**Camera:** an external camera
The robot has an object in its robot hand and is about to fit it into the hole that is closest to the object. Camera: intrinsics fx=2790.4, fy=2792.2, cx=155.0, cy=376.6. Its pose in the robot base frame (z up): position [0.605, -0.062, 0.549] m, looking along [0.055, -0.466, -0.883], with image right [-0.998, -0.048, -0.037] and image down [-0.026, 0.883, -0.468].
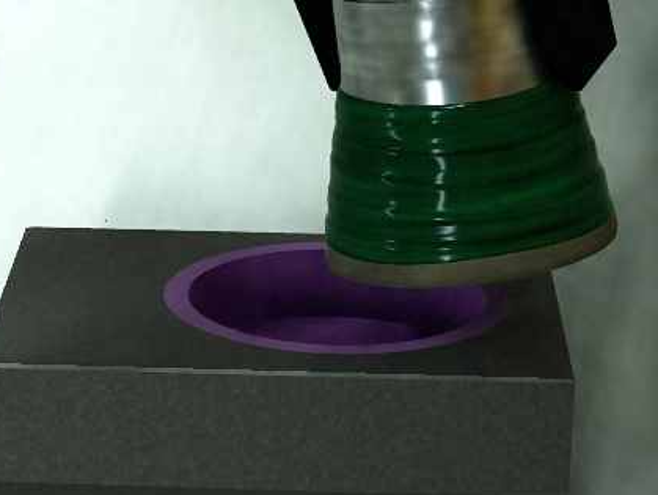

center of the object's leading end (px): [471, 245]
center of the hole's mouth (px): [336, 294]
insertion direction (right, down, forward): [0.00, 0.94, 0.35]
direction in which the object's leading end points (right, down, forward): [0.14, 0.94, 0.30]
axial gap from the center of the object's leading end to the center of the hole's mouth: 12 mm
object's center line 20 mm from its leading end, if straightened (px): [475, 147]
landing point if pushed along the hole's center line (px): [468, 305]
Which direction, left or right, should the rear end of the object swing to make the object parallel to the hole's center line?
right
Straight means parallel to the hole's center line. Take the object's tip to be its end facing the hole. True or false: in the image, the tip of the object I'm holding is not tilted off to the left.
True
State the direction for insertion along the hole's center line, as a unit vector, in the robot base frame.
[0.00, 0.67, -0.75]
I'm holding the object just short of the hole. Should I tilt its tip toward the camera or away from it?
Away from the camera.
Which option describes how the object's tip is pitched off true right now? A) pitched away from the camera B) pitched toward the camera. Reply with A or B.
B
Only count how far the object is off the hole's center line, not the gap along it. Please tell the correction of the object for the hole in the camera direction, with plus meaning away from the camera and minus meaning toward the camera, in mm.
+4 mm
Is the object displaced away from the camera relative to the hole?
No
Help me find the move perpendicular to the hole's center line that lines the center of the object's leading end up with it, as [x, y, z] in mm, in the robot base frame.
[26.2, -3.4, -3.0]
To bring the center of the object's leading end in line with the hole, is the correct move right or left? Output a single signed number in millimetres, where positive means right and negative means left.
-26
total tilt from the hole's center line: 9 deg
